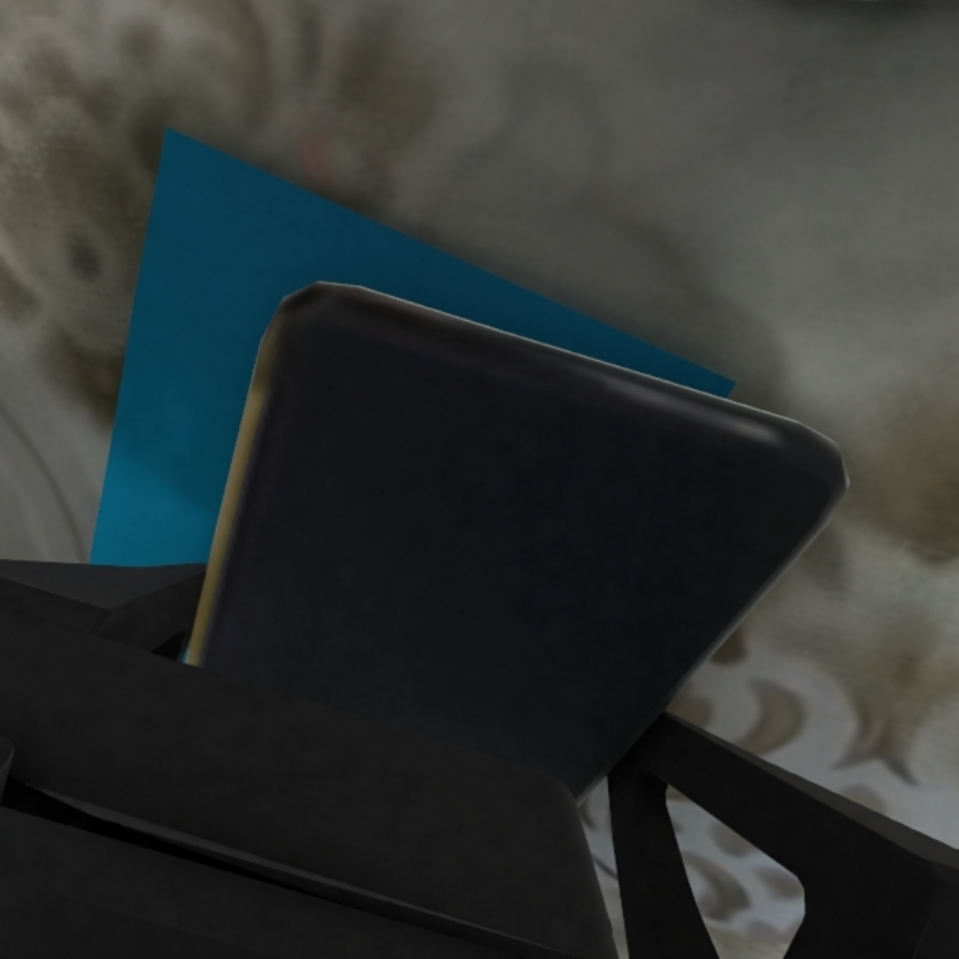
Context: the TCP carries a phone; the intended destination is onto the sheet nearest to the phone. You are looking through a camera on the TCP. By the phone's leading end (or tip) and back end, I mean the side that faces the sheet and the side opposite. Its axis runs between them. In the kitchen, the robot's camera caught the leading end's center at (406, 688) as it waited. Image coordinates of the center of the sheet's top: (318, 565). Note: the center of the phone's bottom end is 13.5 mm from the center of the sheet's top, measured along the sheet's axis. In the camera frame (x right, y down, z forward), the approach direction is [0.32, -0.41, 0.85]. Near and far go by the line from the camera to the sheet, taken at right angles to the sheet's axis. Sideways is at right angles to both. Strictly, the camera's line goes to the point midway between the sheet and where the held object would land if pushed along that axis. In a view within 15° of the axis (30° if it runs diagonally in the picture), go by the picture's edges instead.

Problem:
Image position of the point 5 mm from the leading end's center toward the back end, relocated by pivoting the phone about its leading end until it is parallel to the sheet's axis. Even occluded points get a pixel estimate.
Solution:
(398, 707)
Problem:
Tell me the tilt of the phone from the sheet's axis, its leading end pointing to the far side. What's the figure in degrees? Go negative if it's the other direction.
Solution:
-4
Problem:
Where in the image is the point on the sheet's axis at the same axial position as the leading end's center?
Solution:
(291, 605)
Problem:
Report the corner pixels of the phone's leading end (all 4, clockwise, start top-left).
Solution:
(296, 252), (850, 434), (465, 928), (150, 834)
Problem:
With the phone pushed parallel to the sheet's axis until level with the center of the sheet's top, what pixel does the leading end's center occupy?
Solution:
(426, 643)
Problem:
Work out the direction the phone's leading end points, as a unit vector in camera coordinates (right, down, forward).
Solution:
[0.14, -0.55, 0.82]
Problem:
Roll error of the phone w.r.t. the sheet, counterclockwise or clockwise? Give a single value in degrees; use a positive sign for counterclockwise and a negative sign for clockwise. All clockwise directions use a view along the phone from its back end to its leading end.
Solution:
+1
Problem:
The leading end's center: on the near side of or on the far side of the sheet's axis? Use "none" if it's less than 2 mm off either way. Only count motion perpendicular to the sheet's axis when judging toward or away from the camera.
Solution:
far side
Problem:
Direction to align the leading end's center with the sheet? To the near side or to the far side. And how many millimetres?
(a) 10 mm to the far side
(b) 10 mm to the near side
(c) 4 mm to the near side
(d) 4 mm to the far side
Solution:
c
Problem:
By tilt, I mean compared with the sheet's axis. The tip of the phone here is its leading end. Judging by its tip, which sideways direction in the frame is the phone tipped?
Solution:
Left
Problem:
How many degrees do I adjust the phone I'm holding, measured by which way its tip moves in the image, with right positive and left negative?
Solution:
13°
